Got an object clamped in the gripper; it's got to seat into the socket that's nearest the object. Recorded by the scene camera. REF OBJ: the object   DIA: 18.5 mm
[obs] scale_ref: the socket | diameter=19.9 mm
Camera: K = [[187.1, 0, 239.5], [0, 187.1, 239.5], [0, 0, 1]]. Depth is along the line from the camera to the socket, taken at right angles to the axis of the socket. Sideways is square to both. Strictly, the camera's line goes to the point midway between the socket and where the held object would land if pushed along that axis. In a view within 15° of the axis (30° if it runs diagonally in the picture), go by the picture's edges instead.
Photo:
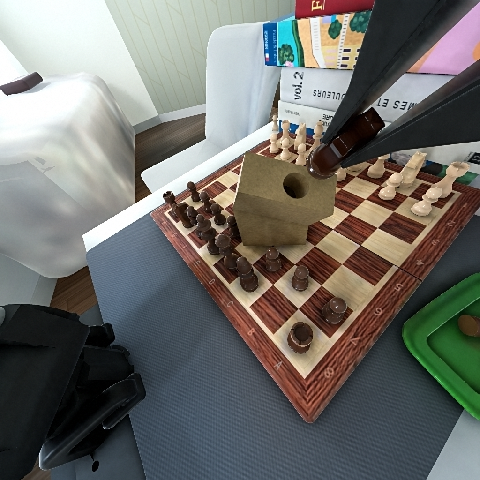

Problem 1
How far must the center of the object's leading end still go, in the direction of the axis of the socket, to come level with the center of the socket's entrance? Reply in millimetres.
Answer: 28.4 mm

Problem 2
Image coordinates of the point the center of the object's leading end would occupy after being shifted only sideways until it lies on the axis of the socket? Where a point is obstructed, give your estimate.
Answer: (317, 163)

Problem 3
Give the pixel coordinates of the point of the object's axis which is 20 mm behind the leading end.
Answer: (342, 145)

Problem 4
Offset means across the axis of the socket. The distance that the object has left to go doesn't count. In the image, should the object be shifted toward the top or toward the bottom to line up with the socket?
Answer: Toward the top

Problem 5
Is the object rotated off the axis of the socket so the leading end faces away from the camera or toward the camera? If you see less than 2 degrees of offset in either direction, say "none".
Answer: away

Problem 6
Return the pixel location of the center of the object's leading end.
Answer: (321, 164)

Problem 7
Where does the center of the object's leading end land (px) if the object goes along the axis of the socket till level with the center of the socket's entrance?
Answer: (299, 185)

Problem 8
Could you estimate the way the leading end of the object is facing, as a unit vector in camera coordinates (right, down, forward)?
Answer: [-0.06, 0.02, 1.00]

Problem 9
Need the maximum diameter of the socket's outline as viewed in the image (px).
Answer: 28

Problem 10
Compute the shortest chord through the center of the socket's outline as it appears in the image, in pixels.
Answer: 25

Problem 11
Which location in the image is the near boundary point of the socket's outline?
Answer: (287, 194)

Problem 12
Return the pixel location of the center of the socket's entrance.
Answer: (296, 185)

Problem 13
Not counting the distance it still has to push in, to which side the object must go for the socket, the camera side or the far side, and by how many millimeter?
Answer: To the camera side, 1.7 mm.

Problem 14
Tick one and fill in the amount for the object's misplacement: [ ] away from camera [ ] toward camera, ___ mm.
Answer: Away from camera, 1.7 mm
